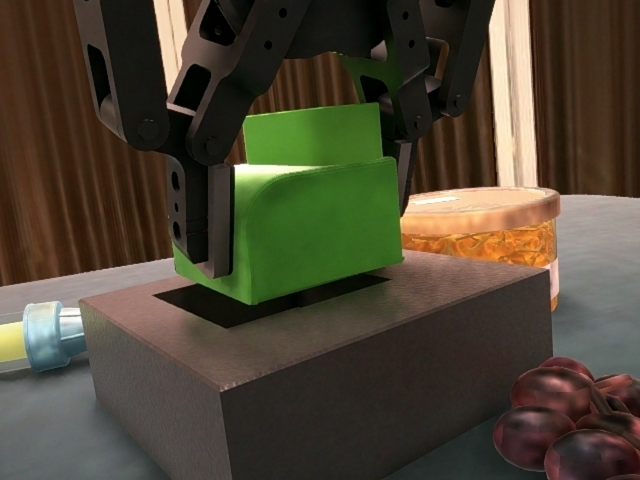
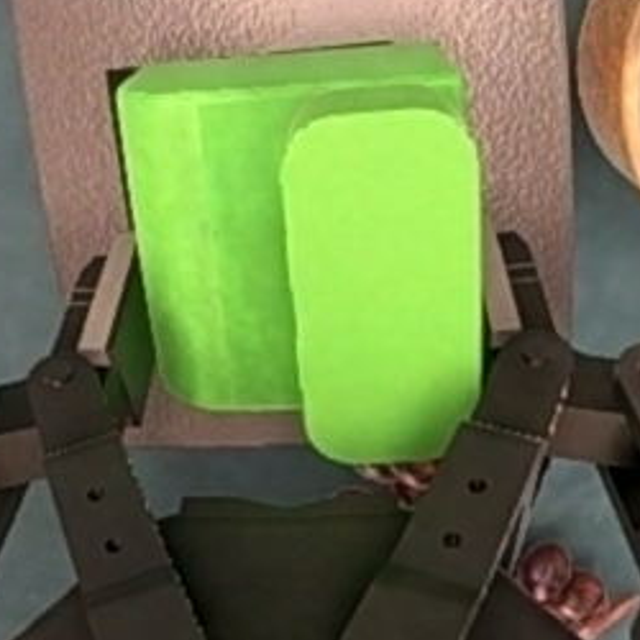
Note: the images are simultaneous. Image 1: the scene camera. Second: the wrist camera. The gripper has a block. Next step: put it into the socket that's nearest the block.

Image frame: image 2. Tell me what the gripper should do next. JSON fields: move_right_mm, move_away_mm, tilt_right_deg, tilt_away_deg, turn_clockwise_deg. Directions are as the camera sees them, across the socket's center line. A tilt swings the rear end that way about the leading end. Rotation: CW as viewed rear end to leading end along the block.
{"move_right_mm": -8.6, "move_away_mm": 4.5, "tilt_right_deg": 0, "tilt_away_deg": -2, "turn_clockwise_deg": -1}
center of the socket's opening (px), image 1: (267, 287)
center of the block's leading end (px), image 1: (285, 267)
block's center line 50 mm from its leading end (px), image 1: (270, 132)
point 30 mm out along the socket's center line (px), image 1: (257, 206)
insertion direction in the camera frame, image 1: [0.11, 0.98, 0.18]
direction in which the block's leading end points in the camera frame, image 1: [0.09, 0.97, 0.20]
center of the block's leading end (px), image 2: (302, 193)
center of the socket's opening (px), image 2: (262, 196)
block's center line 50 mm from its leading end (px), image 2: (286, 293)
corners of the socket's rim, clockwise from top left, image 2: (104, 69), (393, 40), (414, 313), (147, 331)
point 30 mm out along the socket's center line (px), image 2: (247, 242)
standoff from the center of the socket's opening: 5.1 mm
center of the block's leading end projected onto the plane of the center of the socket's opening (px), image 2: (304, 187)
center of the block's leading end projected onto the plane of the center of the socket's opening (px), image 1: (287, 281)
